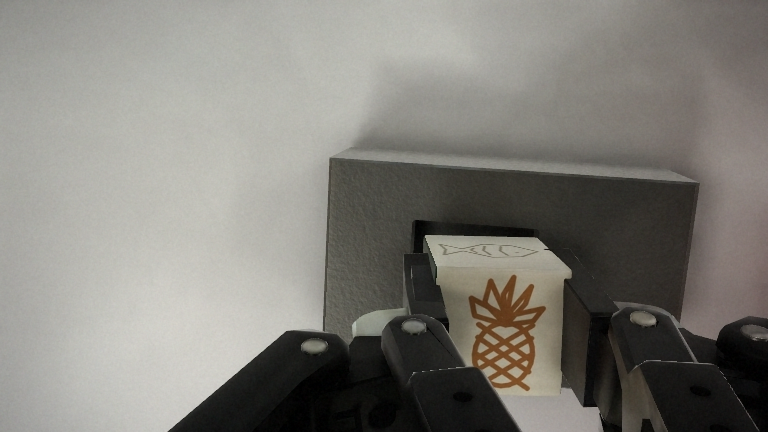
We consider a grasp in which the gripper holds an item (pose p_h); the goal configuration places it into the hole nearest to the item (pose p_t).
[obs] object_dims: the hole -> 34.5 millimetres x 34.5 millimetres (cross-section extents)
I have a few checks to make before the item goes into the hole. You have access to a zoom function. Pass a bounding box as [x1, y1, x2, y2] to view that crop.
[380, 140, 610, 370]
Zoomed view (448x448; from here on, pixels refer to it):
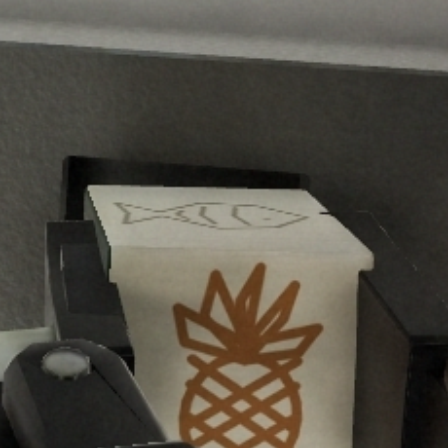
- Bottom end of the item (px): (189, 293)
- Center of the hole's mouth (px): (175, 283)
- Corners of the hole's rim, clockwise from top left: (62, 154), (311, 174), (287, 409), (47, 386)
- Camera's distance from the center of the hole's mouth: 19.2 cm
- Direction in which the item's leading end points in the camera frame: [-0.04, -0.20, 0.98]
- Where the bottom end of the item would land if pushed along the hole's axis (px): (189, 280)
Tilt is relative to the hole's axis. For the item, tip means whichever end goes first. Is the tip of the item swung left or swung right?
It's swung left.
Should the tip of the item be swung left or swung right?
It should be swung right.
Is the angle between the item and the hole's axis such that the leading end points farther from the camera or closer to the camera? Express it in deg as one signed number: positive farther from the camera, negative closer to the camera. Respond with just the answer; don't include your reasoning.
-1
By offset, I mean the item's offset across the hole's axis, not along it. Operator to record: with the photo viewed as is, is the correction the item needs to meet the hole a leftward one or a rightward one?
Leftward
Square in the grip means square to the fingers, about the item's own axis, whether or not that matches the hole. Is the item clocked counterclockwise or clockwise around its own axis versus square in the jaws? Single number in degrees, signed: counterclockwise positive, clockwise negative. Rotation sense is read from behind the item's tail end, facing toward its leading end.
-2
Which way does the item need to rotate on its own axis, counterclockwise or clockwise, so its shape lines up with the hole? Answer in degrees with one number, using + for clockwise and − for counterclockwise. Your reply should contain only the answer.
+1
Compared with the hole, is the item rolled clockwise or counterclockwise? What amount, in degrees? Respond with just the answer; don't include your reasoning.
1° counterclockwise
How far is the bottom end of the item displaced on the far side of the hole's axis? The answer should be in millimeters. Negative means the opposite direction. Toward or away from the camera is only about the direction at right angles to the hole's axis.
-0.4
